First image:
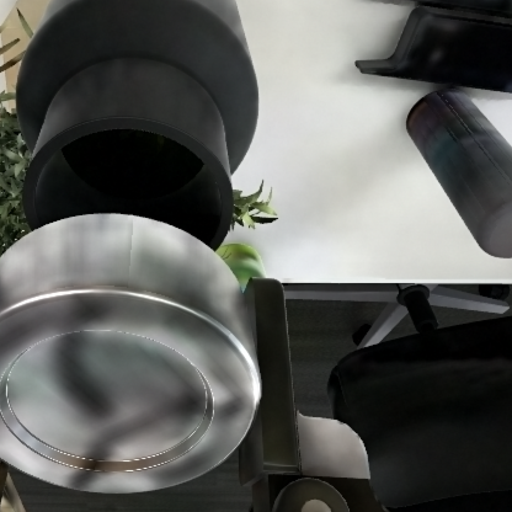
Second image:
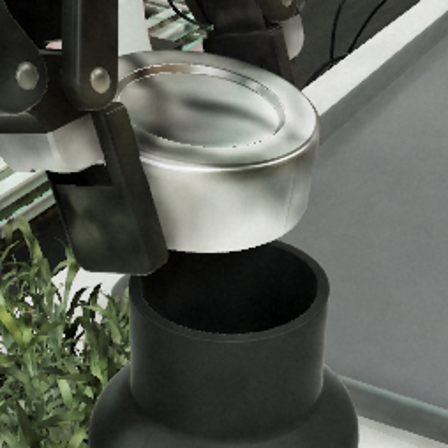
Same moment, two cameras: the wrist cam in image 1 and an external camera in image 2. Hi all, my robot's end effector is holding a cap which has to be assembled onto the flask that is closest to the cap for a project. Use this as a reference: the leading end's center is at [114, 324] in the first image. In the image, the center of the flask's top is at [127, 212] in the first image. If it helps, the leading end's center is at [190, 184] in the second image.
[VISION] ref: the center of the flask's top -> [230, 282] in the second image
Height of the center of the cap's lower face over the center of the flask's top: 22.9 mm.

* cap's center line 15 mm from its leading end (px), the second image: [197, 131]
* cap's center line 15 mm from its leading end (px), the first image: [109, 377]
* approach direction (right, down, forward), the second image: [-0.11, 0.86, 0.49]
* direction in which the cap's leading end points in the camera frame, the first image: [0.02, -0.57, 0.82]
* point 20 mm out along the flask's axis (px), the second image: [232, 212]
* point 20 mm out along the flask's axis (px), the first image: [121, 272]
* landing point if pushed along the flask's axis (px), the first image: [122, 252]
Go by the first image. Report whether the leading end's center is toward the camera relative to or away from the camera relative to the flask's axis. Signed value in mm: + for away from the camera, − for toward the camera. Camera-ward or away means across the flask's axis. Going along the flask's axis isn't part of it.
+13.1
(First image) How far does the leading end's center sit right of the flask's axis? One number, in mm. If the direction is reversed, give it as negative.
-0.4
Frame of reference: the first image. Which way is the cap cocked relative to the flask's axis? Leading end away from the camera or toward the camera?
away
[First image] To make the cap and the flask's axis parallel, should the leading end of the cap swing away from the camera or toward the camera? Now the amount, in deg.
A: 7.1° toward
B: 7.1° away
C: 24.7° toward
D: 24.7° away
A
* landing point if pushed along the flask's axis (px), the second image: [189, 264]
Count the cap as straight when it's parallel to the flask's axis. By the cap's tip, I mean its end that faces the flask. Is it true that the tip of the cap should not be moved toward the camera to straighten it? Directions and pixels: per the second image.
No
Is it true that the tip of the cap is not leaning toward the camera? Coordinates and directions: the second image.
Yes
